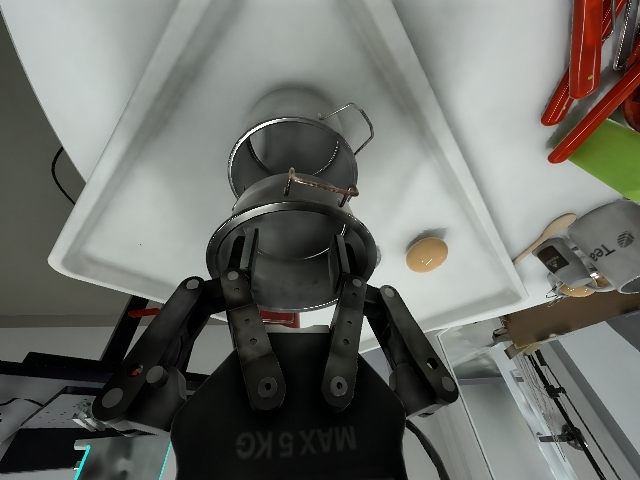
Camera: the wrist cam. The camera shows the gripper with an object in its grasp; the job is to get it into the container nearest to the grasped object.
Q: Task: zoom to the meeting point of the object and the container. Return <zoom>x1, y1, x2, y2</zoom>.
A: <zoom>150, 80, 410, 340</zoom>
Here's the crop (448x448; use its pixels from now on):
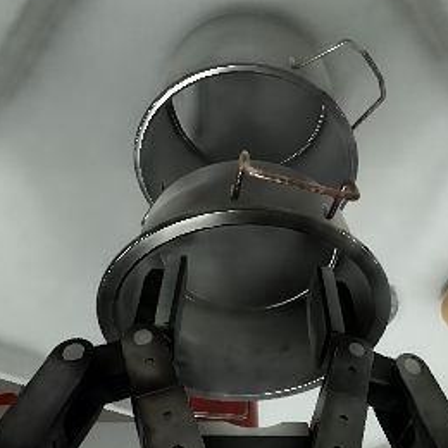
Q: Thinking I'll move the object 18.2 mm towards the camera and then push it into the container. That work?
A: No. Tilt the object's back end 5 degrees away from the camera, pivoting on its leading end. Then make that move, and slide it straight in.
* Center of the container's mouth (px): (249, 178)
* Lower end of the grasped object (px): (248, 246)
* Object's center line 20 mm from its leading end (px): (248, 278)
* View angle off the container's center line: 35 degrees
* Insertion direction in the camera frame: [-0.07, -0.75, 0.66]
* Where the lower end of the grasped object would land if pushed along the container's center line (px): (248, 210)
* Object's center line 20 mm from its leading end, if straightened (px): (248, 282)
